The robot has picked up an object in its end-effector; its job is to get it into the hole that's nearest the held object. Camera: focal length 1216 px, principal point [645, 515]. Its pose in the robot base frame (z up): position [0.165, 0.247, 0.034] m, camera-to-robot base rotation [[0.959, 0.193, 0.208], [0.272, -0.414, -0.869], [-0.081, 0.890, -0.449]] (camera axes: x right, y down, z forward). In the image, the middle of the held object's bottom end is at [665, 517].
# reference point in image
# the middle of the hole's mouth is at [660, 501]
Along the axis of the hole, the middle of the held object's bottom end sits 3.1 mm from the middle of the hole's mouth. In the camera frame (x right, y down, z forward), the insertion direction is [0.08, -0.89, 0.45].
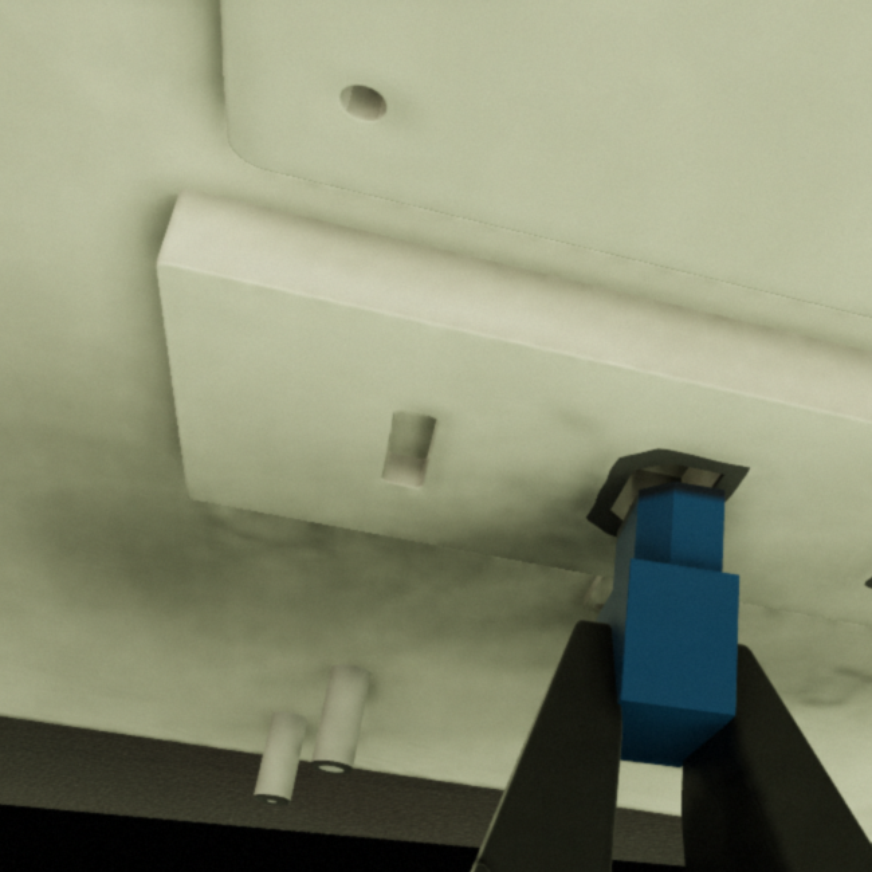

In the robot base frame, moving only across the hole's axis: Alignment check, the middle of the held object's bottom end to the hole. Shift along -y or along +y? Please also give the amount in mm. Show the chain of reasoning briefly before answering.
Move right ≈ -0.8 mm, along [0.97, 0.25, 0.00]
Move farther from the camera ≈ 2.0 mm, along [0.25, -0.97, 0.00]
y: -0.8 × 0.25 + 2.0 × -0.97 = -2.1 mm
Answer: 2.1 mm -y
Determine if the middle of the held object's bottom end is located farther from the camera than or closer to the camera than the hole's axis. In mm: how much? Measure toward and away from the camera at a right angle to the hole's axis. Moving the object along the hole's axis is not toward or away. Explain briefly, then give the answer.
Leading end at [665, 517], hole at [660, 501]
Gap along the axis ≈ 3.1 mm
Pushed straight in, it lands at [667, 493]
Its miss has a component of 7.9 px closer to the camera
Scale that way ≈ 4.03 px/mm
Offset = 7.9 / 4.03 = 2.0 mm
Answer: 2.0 mm closer
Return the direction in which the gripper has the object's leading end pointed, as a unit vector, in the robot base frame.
[-0.02, 0.00, -1.00]
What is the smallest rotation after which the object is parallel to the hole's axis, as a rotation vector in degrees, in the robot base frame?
[0, -1, 0]
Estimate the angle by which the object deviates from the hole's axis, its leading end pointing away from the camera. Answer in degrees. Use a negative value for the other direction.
0
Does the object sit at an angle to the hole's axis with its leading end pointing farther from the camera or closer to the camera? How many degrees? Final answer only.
0°
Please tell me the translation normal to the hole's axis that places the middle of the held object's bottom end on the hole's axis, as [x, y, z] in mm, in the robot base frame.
[-0.3, -2.1, 0.0]
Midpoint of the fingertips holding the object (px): [662, 646]
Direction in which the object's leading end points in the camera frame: [0.06, -0.89, 0.45]
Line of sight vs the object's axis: 63°
